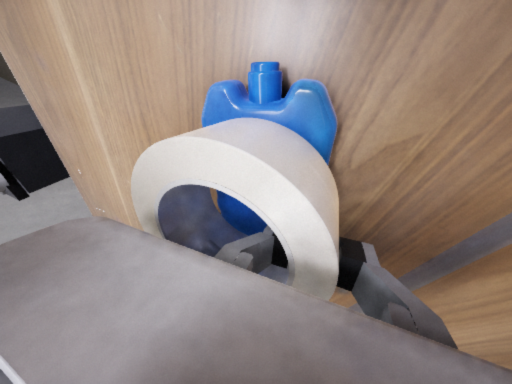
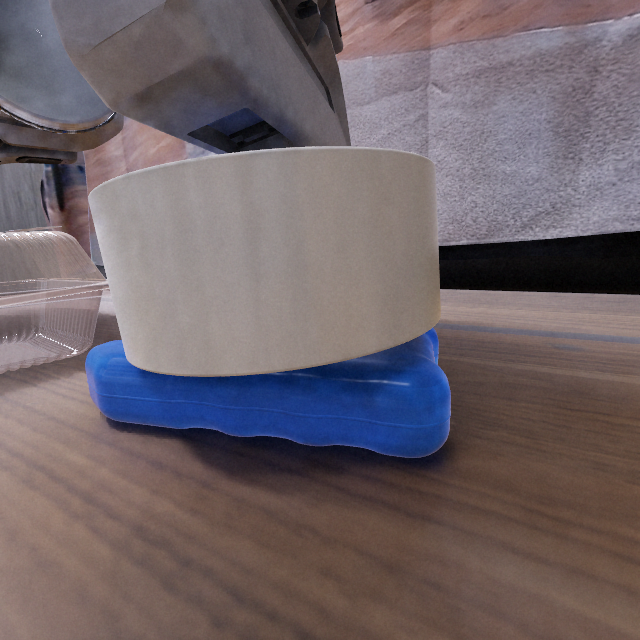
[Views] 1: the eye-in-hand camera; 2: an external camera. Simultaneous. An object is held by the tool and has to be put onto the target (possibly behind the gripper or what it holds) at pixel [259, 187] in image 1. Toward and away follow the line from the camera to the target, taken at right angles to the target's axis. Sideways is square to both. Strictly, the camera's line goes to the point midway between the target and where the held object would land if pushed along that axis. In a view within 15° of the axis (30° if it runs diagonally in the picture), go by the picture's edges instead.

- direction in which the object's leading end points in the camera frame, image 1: [0.38, -0.48, 0.79]
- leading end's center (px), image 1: (253, 200)

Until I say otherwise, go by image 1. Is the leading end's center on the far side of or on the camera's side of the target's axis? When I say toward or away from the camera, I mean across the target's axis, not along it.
far side

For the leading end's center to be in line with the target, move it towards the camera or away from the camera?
towards
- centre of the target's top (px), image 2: (271, 332)
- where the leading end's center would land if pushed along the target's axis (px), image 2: (289, 335)
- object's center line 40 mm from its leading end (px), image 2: (274, 219)
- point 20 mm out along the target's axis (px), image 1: (248, 203)
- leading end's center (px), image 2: (288, 321)

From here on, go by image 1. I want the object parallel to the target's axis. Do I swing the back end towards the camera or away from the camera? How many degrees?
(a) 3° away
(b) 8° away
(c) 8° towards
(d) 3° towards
a

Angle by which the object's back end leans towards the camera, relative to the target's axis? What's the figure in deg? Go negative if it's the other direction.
3
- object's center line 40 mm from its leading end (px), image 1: (225, 237)
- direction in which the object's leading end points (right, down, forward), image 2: [0.11, 0.97, 0.21]
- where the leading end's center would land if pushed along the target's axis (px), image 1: (255, 196)

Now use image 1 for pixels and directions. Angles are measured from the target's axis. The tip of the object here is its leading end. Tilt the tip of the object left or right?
Left

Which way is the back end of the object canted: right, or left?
It's canted left.
